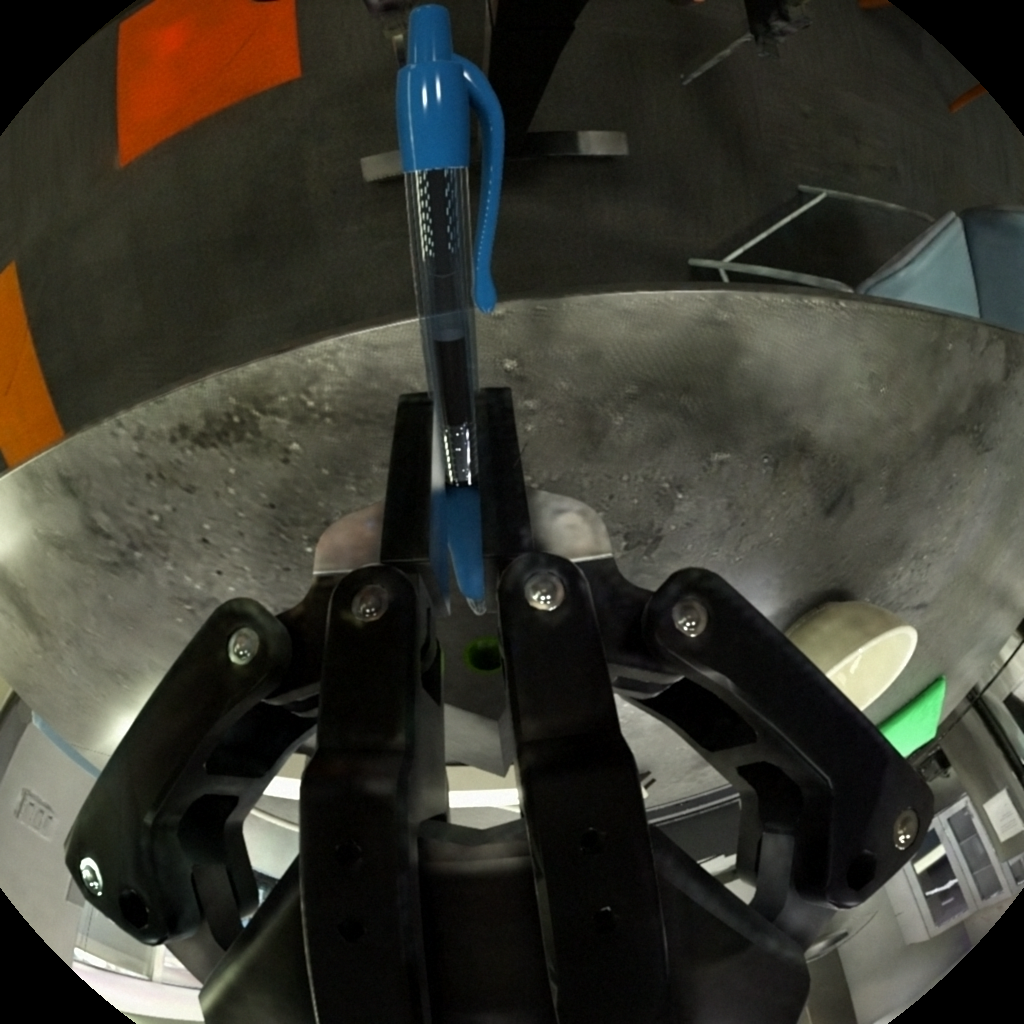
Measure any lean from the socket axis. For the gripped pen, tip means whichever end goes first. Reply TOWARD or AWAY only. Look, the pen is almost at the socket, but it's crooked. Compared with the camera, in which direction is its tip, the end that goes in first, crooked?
AWAY
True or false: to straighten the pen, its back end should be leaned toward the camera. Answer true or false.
false
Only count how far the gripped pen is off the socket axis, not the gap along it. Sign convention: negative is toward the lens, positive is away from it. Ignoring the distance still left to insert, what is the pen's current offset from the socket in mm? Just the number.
3
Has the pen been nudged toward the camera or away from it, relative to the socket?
Away from it
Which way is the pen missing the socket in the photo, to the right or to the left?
It's missing it to the left.
